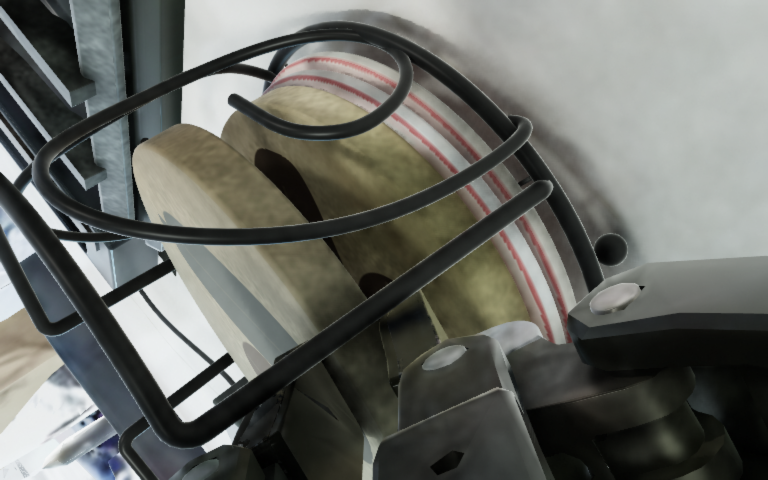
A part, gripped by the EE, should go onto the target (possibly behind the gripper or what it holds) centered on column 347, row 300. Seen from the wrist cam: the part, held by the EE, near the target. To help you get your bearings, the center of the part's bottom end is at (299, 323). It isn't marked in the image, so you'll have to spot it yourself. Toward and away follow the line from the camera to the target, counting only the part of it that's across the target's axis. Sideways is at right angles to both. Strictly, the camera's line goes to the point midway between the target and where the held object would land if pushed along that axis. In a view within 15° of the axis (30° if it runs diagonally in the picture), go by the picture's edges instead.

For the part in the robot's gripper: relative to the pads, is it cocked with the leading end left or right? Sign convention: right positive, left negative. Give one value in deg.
62.7
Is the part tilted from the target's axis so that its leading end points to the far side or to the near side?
Near side
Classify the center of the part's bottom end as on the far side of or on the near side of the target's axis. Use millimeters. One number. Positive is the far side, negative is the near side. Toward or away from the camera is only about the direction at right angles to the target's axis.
-4
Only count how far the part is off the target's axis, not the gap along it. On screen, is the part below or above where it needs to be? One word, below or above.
above
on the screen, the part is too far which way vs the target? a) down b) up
b
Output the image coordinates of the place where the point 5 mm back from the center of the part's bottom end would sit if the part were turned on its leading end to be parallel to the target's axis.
(281, 336)
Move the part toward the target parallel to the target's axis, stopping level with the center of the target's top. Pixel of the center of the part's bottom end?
(345, 288)
